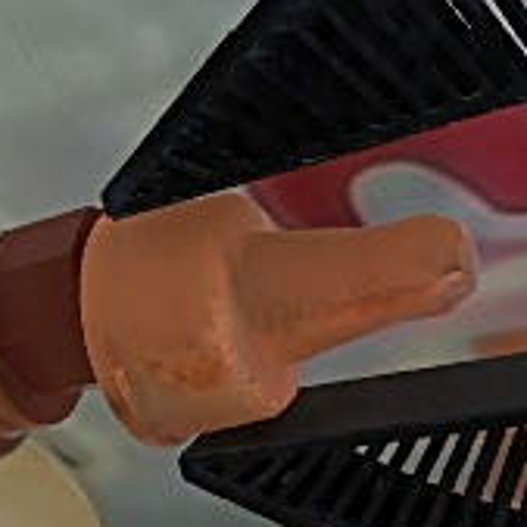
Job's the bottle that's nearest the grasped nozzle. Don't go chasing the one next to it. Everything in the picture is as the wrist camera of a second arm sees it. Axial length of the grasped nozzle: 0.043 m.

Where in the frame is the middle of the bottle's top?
(120, 293)
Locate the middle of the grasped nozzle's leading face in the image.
(139, 329)
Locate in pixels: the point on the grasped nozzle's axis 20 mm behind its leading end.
(283, 298)
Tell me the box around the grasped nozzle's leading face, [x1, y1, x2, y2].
[77, 209, 192, 449]
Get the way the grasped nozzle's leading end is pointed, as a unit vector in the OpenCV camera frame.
[-0.82, 0.16, 0.55]
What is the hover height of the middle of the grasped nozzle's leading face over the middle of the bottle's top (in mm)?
2.8
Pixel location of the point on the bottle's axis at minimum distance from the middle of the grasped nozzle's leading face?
(138, 288)
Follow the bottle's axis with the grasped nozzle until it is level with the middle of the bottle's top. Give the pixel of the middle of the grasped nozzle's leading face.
(121, 333)
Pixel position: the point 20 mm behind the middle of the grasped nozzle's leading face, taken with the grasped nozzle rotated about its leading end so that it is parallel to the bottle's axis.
(282, 296)
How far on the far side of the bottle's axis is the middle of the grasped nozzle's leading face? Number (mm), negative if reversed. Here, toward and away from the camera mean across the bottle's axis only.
-2.2
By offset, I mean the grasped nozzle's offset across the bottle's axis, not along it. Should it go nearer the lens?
No
